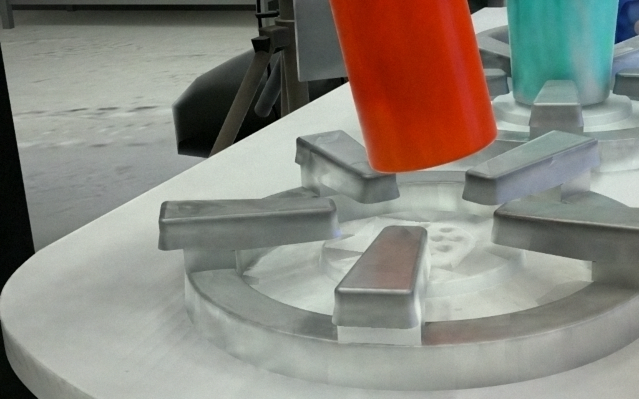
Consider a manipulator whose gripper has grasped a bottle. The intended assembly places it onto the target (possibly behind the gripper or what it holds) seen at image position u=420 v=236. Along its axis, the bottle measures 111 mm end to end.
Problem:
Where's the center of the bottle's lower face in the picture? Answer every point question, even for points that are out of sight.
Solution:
(434, 152)

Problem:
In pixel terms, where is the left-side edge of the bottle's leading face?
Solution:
(370, 168)

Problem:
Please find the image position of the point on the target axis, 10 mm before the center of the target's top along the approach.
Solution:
(419, 202)

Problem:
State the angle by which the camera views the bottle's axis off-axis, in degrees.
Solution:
77°

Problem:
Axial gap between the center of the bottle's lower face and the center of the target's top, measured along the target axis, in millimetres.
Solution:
24 mm

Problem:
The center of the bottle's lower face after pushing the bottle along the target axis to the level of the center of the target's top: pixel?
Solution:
(436, 233)

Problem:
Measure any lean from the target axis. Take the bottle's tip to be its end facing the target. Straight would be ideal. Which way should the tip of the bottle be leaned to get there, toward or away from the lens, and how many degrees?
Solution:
Away from the lens, 3°

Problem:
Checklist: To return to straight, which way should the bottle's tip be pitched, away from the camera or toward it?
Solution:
The tip should be pitched 3° away from the camera.

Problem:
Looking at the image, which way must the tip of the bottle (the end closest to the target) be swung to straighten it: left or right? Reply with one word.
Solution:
left

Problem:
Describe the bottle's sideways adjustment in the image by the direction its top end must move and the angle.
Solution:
Right, 13°

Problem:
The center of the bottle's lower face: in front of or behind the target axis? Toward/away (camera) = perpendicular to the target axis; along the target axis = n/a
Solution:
Behind

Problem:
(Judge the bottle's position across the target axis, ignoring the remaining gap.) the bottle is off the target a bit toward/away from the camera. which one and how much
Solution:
away, 2 mm
